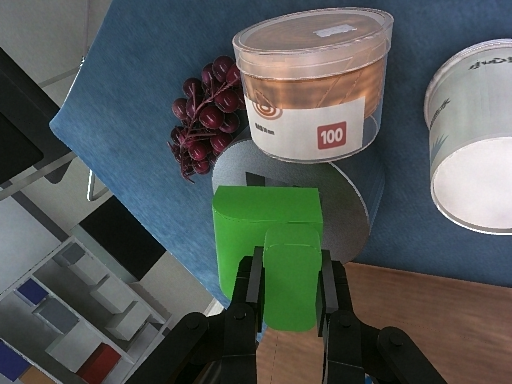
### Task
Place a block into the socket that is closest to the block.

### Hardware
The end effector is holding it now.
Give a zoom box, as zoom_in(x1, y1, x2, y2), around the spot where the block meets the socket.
zoom_in(170, 60, 450, 340)
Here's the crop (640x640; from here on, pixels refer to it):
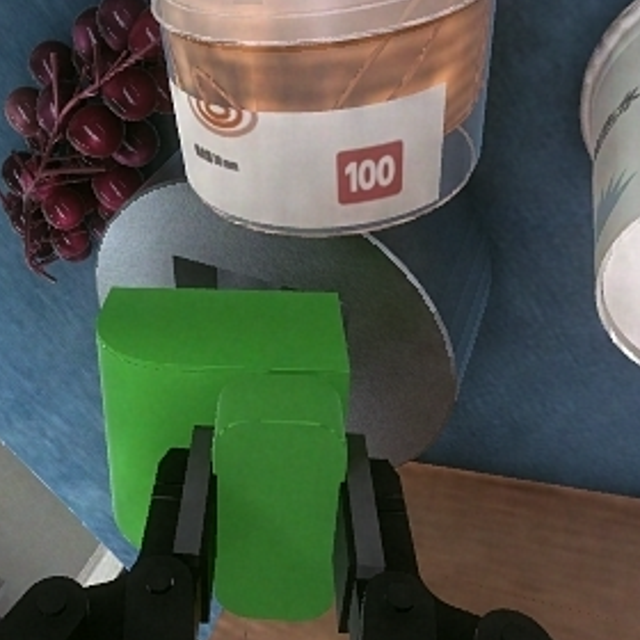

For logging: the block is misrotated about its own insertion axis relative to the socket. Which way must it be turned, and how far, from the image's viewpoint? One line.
clockwise 2 degrees

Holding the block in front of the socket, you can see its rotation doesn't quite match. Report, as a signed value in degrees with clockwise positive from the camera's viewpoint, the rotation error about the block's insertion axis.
-2 degrees

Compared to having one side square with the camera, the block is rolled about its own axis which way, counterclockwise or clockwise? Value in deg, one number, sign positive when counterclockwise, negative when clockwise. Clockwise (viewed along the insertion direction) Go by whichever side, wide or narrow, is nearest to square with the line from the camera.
6

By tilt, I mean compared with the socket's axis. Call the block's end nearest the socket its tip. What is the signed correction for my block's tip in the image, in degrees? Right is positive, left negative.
14°

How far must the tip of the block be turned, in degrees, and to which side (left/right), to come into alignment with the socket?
14 degrees, right

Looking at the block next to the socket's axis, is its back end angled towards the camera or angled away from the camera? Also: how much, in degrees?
towards, 22°

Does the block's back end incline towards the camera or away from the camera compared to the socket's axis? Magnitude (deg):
towards, 22°

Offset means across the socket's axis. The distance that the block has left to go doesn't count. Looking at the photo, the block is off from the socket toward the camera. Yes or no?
Yes

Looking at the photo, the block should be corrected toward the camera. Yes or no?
No
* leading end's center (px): (222, 383)
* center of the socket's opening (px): (256, 346)
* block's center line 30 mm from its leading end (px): (215, 450)
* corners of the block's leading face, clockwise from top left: (110, 286), (337, 292), (323, 471), (125, 461)
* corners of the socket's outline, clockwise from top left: (172, 254), (351, 304), (335, 432), (183, 379)
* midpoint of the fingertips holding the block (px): (276, 477)
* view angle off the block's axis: 34°
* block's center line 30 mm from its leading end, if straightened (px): (173, 462)
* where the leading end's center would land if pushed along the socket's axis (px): (276, 299)
